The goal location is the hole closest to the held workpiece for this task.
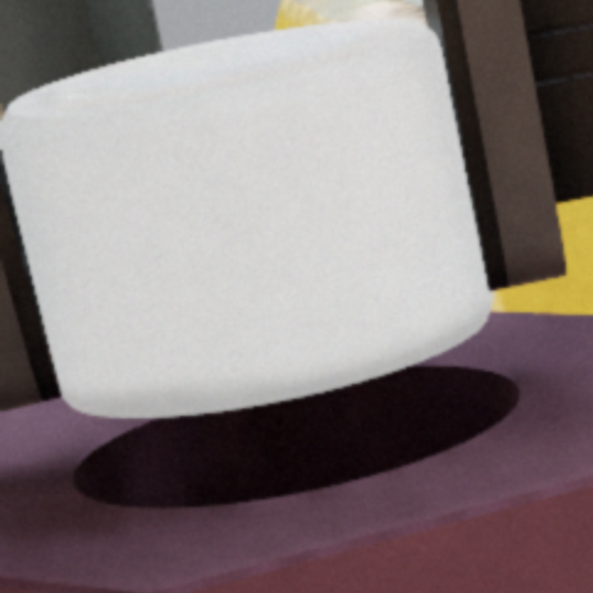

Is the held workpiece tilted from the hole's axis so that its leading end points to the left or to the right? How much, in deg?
Right, 0.3°
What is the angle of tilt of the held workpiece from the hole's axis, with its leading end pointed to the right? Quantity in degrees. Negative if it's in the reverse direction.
0.3
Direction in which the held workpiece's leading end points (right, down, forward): [0.17, 0.96, 0.21]
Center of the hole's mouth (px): (297, 433)
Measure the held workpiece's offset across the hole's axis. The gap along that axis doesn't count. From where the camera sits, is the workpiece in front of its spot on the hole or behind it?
in front
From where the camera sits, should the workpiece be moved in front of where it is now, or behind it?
behind
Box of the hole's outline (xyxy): [74, 365, 519, 508]
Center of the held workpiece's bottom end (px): (278, 354)
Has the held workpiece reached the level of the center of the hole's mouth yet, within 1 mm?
No
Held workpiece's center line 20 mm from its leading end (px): (230, 124)
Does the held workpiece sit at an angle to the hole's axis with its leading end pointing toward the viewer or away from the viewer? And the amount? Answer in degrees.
Toward, 1.0°
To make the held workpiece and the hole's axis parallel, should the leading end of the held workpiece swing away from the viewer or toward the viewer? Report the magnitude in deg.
Away, 1.0°
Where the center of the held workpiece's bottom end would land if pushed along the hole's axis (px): (295, 438)
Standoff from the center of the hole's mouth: 7 mm
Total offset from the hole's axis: 2 mm
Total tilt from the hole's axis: 1.1°
